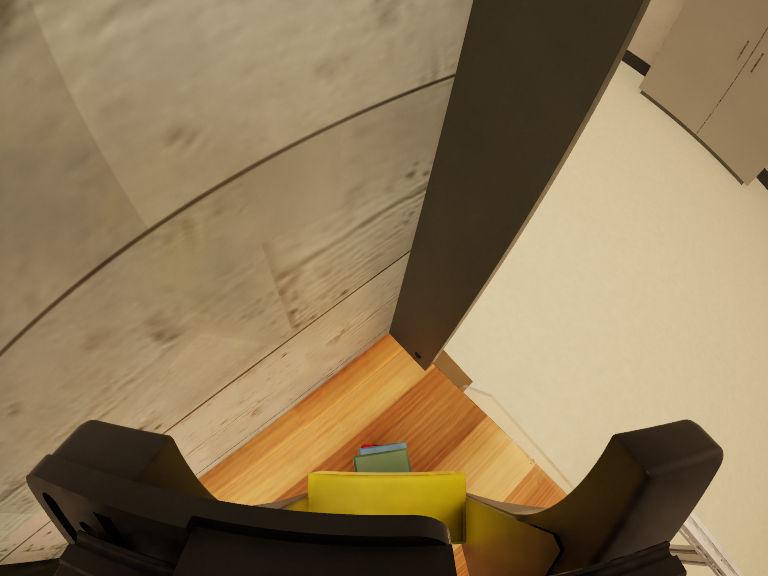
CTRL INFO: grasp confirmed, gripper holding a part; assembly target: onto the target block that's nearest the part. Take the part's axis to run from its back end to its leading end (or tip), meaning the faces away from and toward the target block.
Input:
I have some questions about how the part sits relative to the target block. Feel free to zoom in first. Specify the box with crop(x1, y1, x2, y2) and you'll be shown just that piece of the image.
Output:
crop(240, 340, 460, 560)
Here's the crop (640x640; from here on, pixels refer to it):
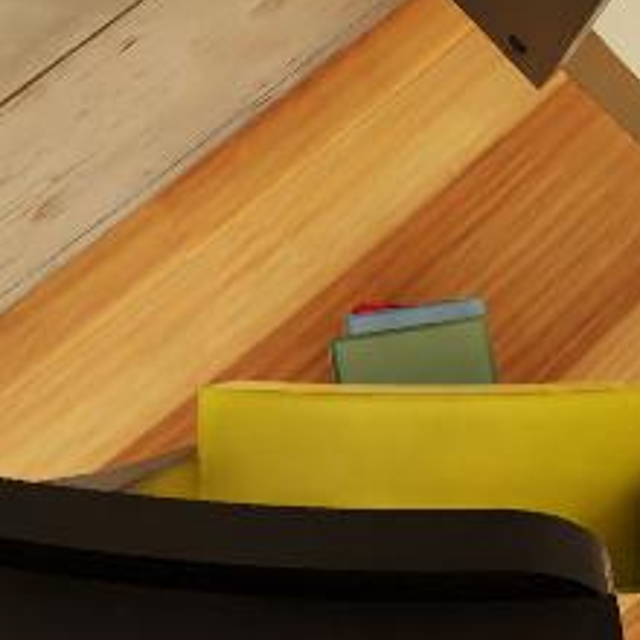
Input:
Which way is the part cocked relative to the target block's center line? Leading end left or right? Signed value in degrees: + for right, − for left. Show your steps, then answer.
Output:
Leading end at [425, 474]
20 mm back along its center line: [427, 492]
If it were straight, that would be at [438, 486]
The difference has a component of 11.4 px left
At about 7.41 px/mm, that's 11.4 / 7.41 = 1.5 mm
Its back end leans asin(1.5 / 20) = 4° that way, so its leading end points right
So: +4
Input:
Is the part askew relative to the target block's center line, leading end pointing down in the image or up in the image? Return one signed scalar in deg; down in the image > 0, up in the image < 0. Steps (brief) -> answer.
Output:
Leading end at [425, 474]
20 mm back along its center line: [427, 492]
If it were straight, that would be at [438, 486]
The difference has a component of 5.1 px down in the image
At about 6.99 px/mm, that's 5.1 / 6.99 = 0.7 mm
Its back end leans asin(0.7 / 20) = 2° that way, so its leading end points up in the image
So: -2
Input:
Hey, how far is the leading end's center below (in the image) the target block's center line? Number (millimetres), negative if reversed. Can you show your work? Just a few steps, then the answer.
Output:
Leading end at [425, 474], target block at [421, 403]
Gap along the axis ≈ 27.7 mm
Pushed straight on, it lands at [411, 462]
Its miss has a component of 58.8 px down in the image
Scale that way ≈ 5.39 px/mm
Offset = 58.8 / 5.39 = 10.9 mm
So: +10.9
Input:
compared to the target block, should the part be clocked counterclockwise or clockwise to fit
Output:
counterclockwise
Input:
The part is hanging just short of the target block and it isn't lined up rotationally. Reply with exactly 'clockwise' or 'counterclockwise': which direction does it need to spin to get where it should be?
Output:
counterclockwise
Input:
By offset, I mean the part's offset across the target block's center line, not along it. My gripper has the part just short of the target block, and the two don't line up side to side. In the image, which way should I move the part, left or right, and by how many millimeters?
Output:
Right, 1.9 mm
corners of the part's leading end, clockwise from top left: [230, 379], [619, 380], [621, 555], [228, 555]
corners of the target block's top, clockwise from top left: [328, 338], [486, 313], [515, 464], [354, 492]
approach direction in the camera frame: [-0.08, 0.47, 0.88]
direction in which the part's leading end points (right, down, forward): [-0.01, 0.43, 0.90]
